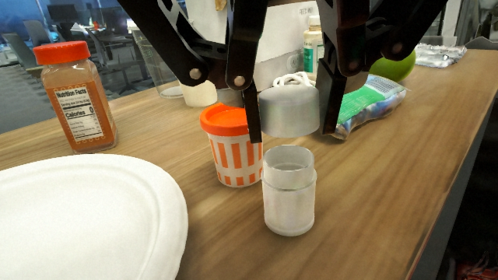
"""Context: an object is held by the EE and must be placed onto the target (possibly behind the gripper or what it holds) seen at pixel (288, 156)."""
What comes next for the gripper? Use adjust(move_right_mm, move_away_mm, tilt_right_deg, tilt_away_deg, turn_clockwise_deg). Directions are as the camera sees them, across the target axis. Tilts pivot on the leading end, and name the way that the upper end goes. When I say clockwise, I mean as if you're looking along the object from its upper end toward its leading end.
adjust(-1.3, -3.2, 2, -4, 0)
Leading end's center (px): (289, 126)
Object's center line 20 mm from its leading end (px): (287, 91)
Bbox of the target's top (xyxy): [262, 144, 314, 171]
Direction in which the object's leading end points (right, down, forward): [0.11, 0.91, 0.40]
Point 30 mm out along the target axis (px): (286, 108)
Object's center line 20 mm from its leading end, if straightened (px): (288, 91)
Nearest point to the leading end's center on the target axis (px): (287, 128)
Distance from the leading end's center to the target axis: 3.5 mm
